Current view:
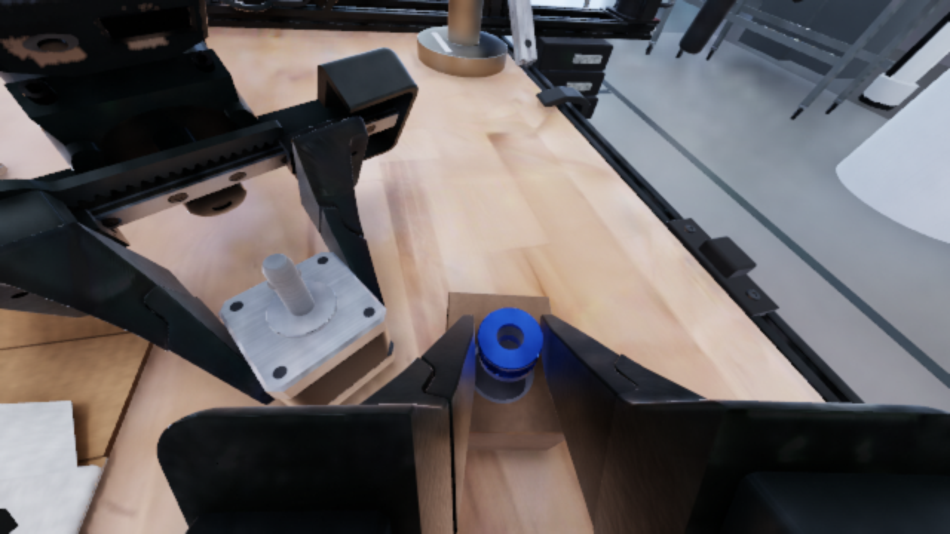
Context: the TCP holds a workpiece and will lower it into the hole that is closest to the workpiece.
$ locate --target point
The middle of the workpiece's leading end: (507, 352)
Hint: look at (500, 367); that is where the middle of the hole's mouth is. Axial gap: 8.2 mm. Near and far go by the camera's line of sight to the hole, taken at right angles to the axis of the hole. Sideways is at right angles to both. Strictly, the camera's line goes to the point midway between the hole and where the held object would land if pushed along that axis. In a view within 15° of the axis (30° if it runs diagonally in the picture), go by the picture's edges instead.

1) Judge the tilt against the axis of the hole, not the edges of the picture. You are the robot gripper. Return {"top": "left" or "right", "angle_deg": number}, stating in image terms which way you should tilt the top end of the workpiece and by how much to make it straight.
{"top": "right", "angle_deg": 5}
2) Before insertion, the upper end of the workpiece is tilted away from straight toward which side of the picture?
Left
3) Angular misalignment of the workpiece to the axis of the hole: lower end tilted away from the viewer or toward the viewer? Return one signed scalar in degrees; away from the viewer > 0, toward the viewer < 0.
+7
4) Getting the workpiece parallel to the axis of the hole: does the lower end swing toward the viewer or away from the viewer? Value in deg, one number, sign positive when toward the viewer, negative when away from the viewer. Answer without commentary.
+7
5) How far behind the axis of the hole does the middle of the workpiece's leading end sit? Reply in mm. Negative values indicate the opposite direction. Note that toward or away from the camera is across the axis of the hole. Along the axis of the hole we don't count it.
+2.6
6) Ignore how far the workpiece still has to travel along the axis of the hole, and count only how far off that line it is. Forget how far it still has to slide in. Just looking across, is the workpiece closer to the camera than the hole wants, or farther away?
farther away
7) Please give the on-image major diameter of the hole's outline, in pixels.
64 px
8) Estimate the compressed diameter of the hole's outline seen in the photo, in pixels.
58 px
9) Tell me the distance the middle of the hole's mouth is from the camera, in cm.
11.9 cm
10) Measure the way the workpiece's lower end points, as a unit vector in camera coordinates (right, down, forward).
[0.03, 0.57, 0.82]
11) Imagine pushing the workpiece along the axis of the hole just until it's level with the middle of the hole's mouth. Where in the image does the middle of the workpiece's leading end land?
(503, 361)
